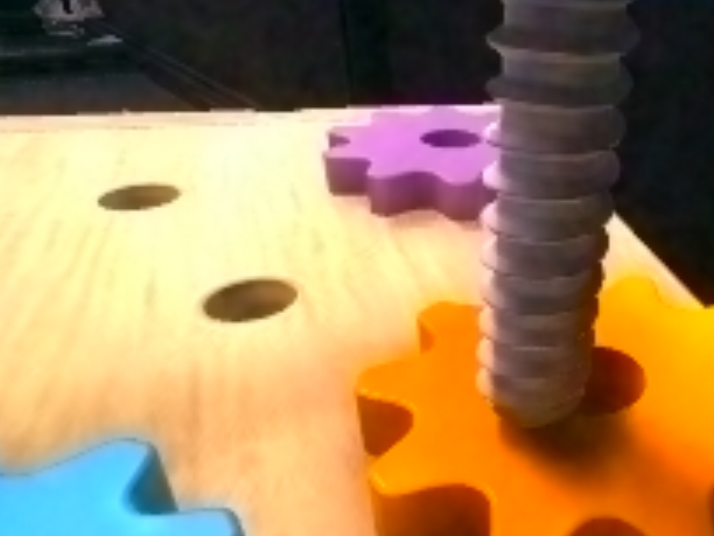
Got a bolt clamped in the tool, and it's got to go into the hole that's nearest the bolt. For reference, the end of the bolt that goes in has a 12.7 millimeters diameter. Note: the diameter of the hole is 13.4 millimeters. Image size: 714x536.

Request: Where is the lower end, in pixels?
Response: [537, 392]
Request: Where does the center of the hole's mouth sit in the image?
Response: [591, 377]
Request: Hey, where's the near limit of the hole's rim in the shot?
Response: [592, 414]
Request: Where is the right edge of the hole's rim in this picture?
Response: [647, 377]
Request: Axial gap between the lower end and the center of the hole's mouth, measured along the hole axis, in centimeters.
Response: 0.2 cm
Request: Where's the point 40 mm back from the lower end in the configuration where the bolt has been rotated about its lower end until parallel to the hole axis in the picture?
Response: [540, 18]
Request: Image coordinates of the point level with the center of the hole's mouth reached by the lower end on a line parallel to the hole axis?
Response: [537, 404]
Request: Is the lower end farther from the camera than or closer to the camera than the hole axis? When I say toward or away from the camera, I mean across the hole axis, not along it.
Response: Closer
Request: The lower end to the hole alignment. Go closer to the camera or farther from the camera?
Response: Farther
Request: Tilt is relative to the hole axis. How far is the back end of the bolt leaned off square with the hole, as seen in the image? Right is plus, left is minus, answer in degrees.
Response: 4°
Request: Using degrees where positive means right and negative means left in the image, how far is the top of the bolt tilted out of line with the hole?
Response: 4°
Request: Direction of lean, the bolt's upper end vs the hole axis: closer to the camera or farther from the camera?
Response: Closer
